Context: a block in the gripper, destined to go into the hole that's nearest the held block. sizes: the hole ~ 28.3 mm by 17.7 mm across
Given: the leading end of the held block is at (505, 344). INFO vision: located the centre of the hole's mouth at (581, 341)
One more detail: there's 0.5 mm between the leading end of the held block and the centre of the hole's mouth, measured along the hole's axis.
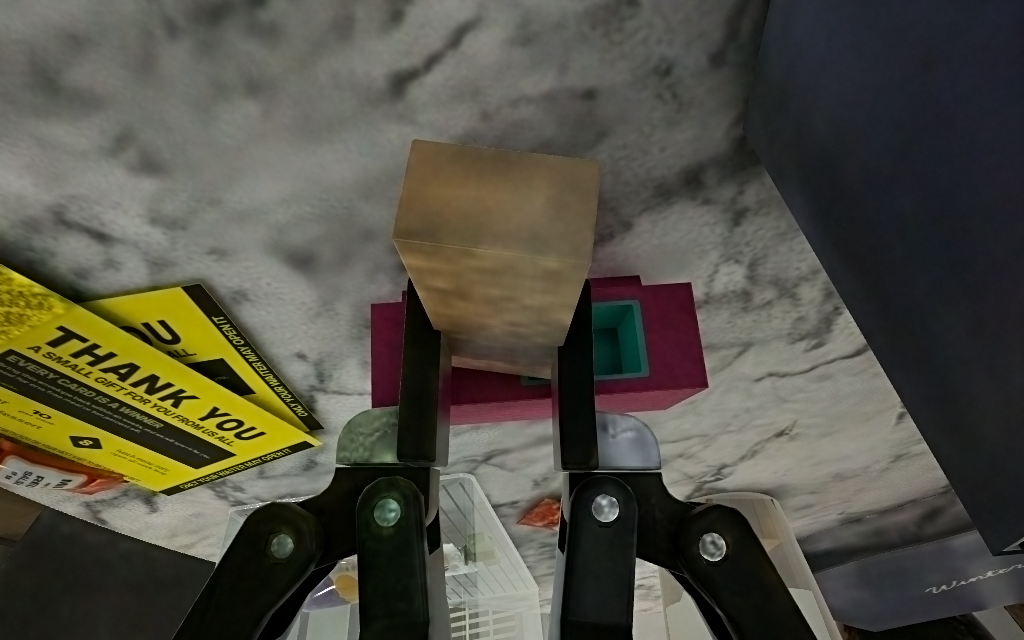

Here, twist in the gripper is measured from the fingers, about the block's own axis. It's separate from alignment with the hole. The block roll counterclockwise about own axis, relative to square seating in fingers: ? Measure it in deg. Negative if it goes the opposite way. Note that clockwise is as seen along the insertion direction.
-8

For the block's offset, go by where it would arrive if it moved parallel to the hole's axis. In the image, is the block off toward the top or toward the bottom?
Bottom

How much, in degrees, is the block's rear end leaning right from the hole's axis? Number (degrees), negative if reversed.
0

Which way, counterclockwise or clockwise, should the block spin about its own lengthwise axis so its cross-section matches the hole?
counterclockwise

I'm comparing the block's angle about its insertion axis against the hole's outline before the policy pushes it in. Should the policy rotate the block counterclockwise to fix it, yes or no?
Yes.
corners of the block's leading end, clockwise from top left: (459, 309), (558, 322), (552, 379), (450, 366)
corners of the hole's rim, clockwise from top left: (522, 311), (632, 304), (642, 372), (527, 380)
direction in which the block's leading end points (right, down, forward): [0.00, 0.29, 0.96]
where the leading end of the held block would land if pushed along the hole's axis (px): (505, 344)
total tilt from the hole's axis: 1°
